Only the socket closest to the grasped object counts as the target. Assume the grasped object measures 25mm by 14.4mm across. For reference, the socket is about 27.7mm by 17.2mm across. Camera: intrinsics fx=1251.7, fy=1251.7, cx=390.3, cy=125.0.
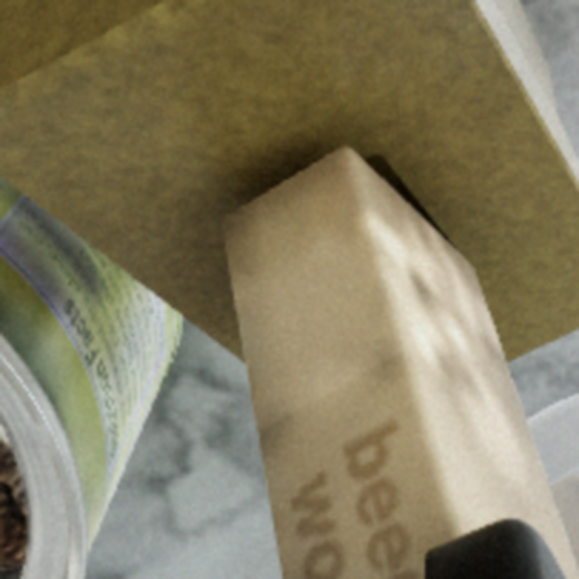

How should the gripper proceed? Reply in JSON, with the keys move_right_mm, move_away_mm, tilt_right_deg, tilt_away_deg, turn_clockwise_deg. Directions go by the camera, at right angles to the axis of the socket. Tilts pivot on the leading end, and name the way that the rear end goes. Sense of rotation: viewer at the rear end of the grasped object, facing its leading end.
{"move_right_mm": 0.1, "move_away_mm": 7.0, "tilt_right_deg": 2, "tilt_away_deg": 5, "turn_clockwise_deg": 6}
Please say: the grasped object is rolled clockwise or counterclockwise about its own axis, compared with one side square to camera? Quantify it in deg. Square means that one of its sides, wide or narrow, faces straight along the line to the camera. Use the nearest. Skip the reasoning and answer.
counterclockwise, 23°
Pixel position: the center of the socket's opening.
(358, 255)
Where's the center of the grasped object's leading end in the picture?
(353, 242)
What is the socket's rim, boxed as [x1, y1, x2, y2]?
[220, 151, 477, 341]
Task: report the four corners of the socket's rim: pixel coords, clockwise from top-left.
(220, 231), (378, 151), (477, 276), (341, 341)
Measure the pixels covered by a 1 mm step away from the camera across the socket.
5.4
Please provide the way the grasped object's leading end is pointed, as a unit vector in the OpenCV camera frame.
[-0.22, -0.69, 0.69]
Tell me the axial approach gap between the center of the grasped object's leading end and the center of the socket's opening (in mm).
3 mm
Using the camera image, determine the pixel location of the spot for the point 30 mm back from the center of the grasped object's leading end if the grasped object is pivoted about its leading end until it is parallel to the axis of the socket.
(443, 531)
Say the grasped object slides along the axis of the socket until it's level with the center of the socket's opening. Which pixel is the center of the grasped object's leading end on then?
(345, 218)
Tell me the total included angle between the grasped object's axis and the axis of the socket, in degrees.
5°
